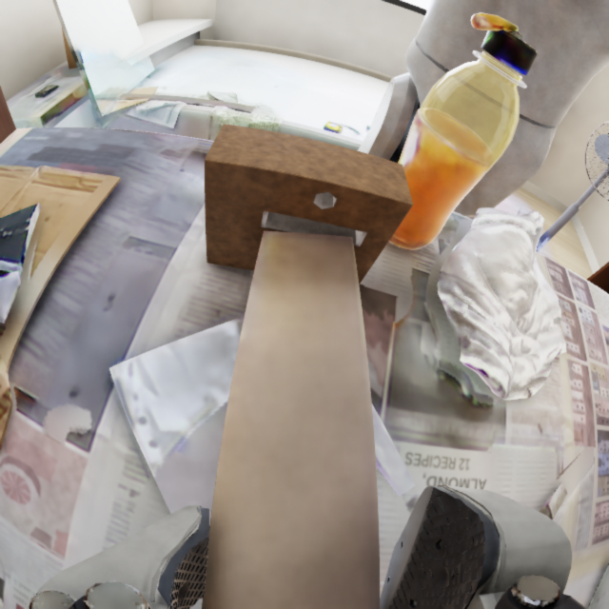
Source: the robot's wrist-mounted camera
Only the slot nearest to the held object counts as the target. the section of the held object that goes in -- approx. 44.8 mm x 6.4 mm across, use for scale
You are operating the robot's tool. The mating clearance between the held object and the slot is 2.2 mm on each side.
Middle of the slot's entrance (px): [314, 228]
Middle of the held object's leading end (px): [308, 237]
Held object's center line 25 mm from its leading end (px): [307, 270]
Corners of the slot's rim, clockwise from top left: [267, 212], [363, 232], [356, 245], [264, 227]
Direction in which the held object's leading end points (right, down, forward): [0.03, -0.73, 0.68]
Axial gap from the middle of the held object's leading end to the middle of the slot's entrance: 4 mm
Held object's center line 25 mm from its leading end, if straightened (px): [305, 278]
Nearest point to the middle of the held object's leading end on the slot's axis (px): [314, 234]
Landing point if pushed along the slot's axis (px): [308, 232]
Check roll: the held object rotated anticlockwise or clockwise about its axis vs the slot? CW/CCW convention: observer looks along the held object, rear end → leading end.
Anticlockwise
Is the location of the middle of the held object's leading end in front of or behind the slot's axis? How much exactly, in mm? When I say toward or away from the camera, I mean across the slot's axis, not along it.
Behind, 3 mm
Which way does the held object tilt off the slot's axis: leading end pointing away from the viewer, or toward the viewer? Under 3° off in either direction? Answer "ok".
Away
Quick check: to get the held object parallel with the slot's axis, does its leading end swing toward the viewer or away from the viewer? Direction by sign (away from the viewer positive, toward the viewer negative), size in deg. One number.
-13.3
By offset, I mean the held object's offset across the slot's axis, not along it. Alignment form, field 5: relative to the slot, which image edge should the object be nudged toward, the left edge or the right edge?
Right edge
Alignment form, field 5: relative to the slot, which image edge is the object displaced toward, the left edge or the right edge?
Left edge
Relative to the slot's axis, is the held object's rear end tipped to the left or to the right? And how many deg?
Right, 1.2°
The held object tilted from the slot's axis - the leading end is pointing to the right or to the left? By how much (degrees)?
Left, 1.2°
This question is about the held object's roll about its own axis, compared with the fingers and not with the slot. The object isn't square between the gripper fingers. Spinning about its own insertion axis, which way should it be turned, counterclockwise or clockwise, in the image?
clockwise
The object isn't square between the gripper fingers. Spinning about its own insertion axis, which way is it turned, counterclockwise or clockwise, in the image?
counterclockwise
